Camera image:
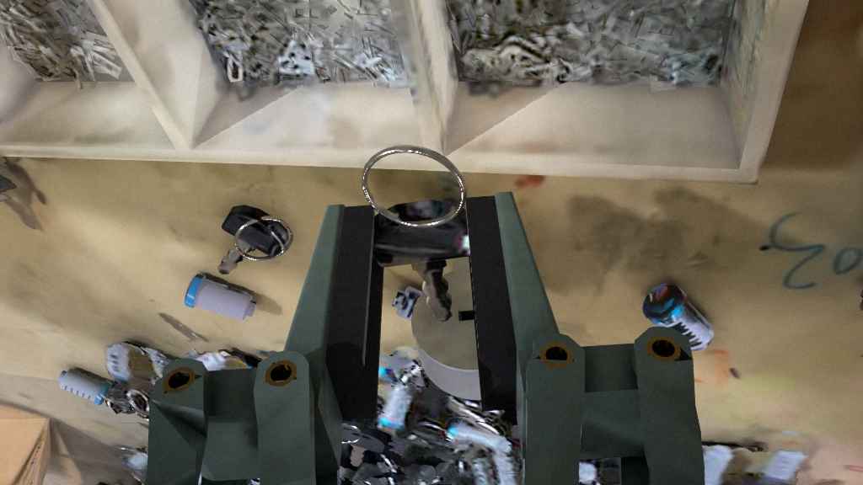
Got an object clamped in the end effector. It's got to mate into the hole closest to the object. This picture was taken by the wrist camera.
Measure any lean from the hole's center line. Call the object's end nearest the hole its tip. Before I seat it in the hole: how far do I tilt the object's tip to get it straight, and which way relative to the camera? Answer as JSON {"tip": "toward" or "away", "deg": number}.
{"tip": "toward", "deg": 5.9}
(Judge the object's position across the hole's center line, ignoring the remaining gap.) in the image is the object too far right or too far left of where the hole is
too far left
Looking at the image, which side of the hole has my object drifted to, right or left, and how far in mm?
Left, 10 mm
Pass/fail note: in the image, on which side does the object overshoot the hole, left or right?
Left
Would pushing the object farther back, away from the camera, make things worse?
No
